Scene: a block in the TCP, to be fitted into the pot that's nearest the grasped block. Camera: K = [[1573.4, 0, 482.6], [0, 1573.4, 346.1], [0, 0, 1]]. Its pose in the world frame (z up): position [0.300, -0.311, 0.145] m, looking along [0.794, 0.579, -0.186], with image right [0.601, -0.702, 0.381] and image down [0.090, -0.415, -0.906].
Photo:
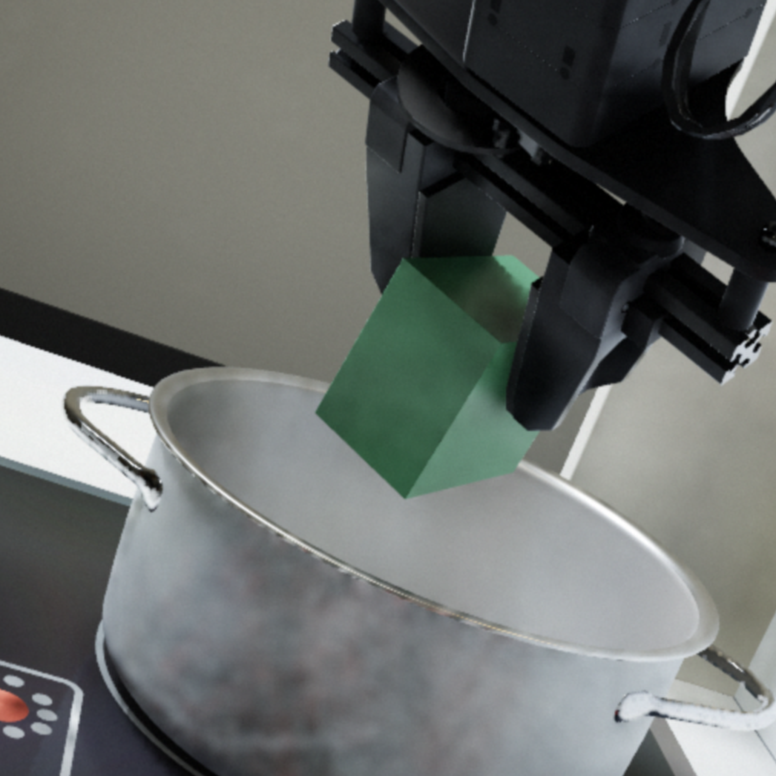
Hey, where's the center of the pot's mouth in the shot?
(440, 496)

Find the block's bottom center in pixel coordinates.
(417, 443)

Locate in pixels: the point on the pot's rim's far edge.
(464, 431)

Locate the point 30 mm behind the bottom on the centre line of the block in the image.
(491, 322)

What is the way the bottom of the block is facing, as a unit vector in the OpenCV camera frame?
[-0.49, 0.79, 0.37]

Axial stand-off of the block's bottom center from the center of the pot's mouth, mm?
8.5 mm

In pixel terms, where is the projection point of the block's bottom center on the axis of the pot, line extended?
(456, 458)

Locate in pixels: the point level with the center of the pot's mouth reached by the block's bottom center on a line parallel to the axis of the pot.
(401, 481)

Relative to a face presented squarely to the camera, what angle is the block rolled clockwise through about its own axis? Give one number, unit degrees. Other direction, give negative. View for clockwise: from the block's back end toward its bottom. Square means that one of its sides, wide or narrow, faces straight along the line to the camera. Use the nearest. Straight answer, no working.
25

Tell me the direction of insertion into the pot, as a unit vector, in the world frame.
[0.00, 0.00, -1.00]

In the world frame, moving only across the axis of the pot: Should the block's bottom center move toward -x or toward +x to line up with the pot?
+x

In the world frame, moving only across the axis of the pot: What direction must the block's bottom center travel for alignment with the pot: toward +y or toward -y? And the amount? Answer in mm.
-y, 5.9 mm

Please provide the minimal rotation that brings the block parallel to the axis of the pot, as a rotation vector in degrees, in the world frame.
[-13, 4, 0]

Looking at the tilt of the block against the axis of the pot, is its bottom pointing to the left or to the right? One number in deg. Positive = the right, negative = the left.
-8

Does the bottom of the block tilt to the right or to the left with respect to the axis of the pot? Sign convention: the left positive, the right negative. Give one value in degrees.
8

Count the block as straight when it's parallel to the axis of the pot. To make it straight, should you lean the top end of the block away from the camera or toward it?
away

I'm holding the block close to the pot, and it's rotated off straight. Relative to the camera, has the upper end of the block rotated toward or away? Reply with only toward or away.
toward
